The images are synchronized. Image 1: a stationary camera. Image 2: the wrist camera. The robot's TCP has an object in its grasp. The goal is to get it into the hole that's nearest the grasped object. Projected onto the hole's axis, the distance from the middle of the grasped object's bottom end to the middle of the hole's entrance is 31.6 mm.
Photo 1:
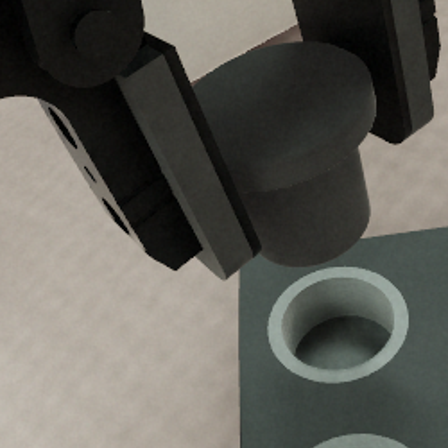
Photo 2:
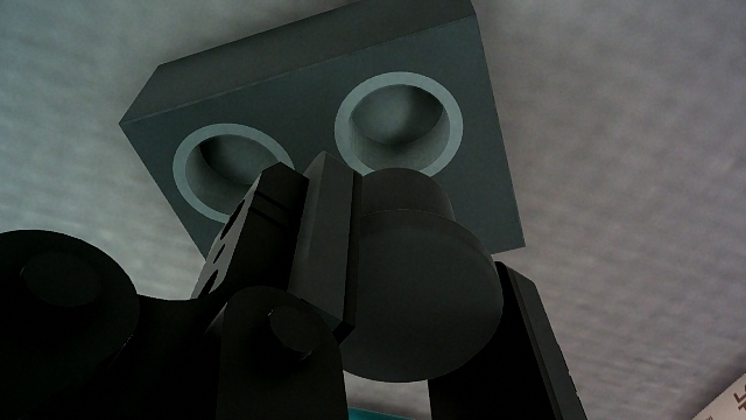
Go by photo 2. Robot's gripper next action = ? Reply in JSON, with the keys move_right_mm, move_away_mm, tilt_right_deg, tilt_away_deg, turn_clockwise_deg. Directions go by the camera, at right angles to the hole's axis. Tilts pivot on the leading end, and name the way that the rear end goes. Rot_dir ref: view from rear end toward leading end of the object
{"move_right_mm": 2.0, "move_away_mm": 0.4, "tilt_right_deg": 0, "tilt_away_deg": 5, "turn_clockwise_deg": 0}
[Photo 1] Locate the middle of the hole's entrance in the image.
x=337, y=321
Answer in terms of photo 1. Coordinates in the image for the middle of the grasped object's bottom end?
x=310, y=223
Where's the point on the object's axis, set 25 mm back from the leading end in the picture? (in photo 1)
x=272, y=108
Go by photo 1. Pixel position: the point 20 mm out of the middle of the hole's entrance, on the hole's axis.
x=324, y=259
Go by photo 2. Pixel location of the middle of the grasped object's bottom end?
x=394, y=214
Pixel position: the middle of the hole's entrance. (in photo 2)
x=398, y=132
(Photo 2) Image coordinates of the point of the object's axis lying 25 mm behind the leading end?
x=400, y=303
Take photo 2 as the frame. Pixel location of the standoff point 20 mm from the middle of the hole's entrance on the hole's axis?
x=402, y=180
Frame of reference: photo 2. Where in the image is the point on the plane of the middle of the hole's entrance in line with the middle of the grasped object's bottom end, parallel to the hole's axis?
x=389, y=131
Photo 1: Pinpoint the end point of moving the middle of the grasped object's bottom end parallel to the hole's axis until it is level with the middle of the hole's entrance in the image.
x=334, y=329
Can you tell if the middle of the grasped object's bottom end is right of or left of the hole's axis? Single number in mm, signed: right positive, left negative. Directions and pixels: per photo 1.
-1.0
